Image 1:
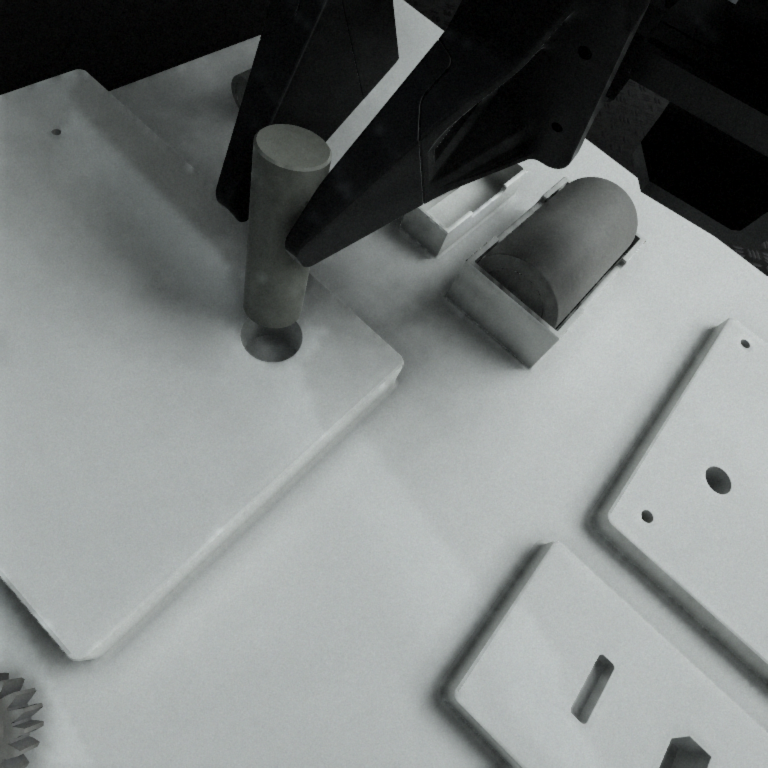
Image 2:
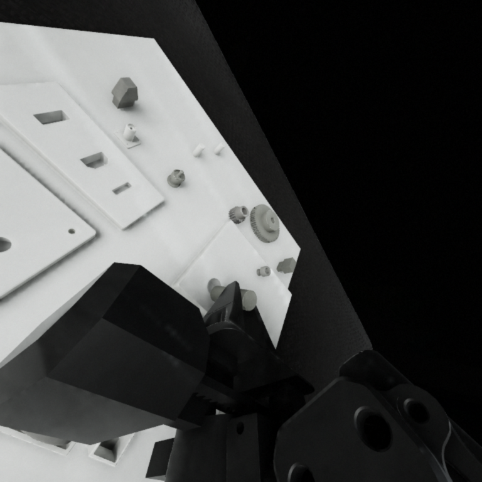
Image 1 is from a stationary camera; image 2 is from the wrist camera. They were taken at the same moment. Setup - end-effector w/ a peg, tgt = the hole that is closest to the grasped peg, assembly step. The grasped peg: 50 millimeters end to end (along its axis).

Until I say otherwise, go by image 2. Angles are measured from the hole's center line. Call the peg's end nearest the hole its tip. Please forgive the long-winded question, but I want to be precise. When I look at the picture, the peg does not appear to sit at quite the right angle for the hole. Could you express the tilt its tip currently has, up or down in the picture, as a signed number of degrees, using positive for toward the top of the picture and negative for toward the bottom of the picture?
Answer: +8°
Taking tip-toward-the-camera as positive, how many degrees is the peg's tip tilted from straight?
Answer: -3 degrees
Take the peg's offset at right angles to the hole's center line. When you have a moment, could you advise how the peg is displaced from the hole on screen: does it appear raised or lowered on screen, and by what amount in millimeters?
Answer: Lowered, 7.4 mm
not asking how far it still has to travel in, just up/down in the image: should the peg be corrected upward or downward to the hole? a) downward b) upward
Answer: b
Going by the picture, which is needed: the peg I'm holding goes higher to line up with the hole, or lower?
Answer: higher
